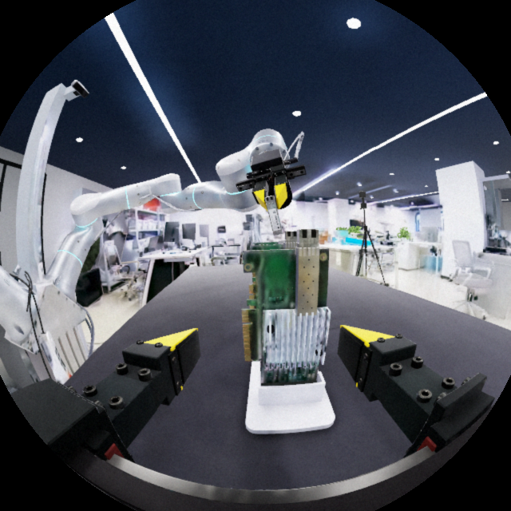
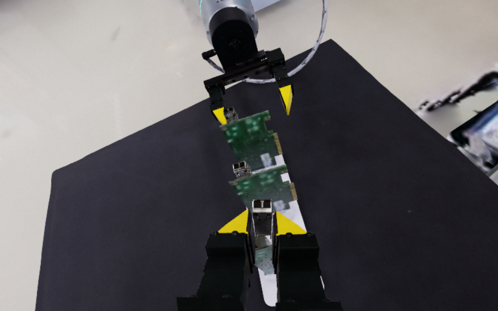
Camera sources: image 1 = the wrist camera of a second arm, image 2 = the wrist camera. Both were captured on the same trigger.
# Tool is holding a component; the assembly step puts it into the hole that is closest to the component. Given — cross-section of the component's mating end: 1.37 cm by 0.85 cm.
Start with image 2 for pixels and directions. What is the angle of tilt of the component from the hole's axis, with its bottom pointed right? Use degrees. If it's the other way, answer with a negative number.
-11

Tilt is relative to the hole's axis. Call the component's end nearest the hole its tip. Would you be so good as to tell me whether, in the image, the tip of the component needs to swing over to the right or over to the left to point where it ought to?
It needs to swing 11° over to the right.

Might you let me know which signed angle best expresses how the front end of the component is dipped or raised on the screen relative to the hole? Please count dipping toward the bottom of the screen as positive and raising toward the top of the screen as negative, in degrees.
+5°

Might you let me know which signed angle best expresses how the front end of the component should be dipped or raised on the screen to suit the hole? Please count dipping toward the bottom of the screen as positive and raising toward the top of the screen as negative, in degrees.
-5°

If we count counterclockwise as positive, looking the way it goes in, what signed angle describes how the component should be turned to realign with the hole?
12°

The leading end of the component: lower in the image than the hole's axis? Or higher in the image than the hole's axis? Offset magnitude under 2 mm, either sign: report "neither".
Higher

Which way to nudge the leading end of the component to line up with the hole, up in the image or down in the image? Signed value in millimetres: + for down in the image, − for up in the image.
3.3

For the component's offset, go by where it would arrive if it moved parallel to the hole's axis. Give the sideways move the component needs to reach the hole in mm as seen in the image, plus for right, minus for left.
-7.3 mm

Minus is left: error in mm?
7.3 mm
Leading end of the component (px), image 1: [278, 234]
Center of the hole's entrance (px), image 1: [283, 240]
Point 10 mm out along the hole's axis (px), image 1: [283, 233]
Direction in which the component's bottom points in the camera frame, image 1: [0.23, 0.96, 0.14]
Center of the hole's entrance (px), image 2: [257, 241]
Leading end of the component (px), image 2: [263, 234]
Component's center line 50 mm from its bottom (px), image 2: [262, 209]
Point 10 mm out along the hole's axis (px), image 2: [255, 238]
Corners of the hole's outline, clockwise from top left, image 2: [249, 238], [263, 234], [266, 245], [251, 249]
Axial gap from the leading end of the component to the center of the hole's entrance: 9.1 mm
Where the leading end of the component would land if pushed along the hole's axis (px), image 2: [265, 237]
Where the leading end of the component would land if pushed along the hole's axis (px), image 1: [278, 240]

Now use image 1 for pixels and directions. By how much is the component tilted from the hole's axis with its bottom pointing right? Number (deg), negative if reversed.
11

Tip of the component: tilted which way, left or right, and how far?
11° to the right
